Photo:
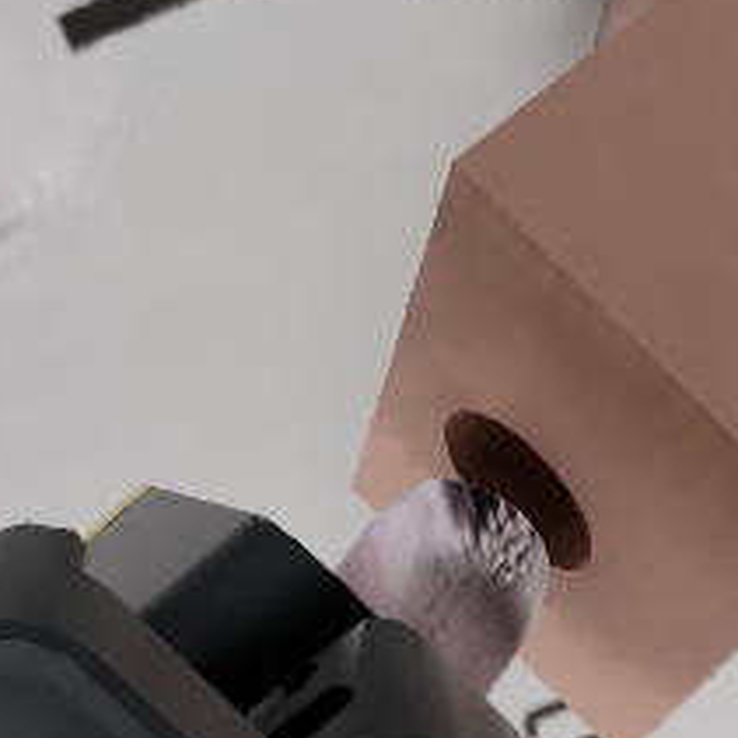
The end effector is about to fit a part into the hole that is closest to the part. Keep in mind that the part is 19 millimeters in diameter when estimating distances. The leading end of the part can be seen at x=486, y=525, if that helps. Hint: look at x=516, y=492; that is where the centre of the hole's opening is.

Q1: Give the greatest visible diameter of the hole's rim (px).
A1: 202 px
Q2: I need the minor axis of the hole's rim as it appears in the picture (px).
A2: 80 px
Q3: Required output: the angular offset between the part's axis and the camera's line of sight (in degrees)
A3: 57°
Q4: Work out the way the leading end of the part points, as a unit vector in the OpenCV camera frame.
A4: [0.46, -0.71, 0.54]
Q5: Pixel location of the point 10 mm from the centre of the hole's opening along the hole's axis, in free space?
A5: x=447, y=553
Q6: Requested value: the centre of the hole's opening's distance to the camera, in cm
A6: 19.1 cm
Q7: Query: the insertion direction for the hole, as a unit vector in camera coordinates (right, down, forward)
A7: [0.68, -0.63, 0.38]
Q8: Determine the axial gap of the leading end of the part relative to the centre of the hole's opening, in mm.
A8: 5.0 mm
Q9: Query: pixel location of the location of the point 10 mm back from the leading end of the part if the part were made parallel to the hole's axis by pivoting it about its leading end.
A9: x=416, y=588
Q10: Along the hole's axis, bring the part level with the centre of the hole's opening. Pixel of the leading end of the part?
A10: x=520, y=495
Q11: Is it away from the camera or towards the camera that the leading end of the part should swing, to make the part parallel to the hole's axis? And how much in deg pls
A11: Towards, 11°
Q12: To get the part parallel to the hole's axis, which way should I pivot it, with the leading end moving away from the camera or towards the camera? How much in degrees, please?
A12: Towards, 11°
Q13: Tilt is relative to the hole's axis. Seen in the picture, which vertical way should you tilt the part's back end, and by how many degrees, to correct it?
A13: Up, 11°
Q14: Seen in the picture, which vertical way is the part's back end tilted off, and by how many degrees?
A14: Down, 11°
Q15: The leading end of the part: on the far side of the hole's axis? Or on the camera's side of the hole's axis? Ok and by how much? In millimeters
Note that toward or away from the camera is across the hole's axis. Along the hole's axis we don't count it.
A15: Camera's side, 0.1 mm
